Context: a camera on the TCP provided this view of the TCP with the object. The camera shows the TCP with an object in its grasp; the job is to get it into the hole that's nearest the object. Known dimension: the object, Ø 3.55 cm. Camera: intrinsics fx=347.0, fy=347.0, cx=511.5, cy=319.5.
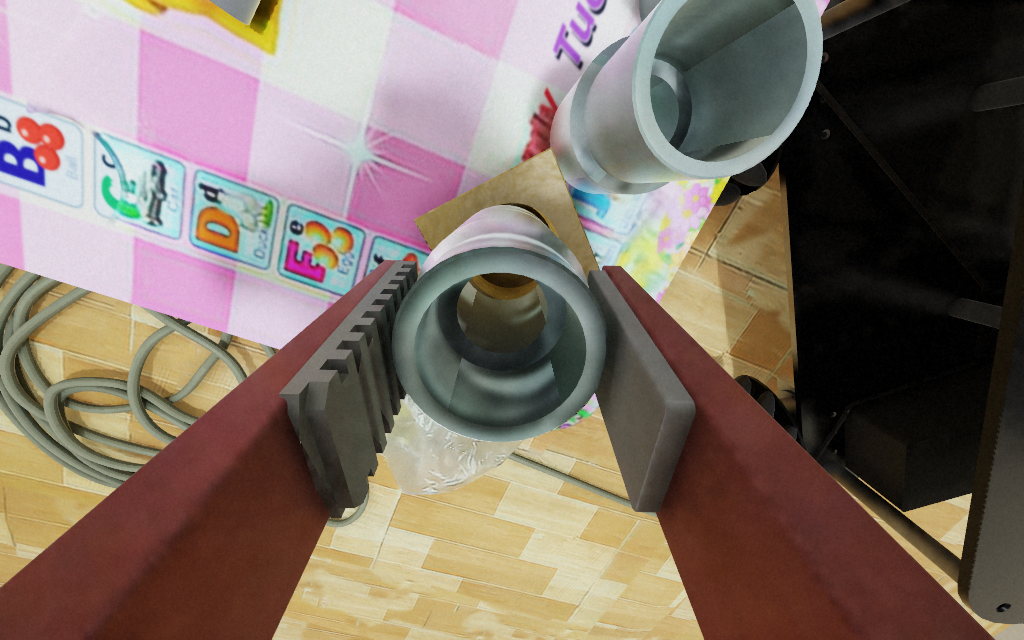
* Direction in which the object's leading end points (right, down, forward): [-0.01, -0.36, 0.93]
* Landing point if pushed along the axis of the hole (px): (503, 253)

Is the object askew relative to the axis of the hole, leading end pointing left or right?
Right

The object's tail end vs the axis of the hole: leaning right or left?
Left

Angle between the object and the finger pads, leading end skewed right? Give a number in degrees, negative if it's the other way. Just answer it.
0
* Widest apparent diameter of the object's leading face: 104 px
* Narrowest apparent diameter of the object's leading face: 102 px
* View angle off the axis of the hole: 10°

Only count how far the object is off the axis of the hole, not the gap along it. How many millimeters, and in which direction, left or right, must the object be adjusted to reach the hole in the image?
3 mm, right

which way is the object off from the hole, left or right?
left
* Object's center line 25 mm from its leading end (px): (503, 277)
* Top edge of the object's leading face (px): (504, 204)
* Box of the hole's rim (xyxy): [463, 203, 560, 300]
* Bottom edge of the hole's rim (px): (512, 300)
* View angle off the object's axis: 11°
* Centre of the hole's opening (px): (512, 254)

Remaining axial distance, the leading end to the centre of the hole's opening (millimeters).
Unclear from nearly end-on: roughly 2 to 16 mm. A look from the side would settle it.
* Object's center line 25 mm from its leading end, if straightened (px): (506, 275)
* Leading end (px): (504, 259)
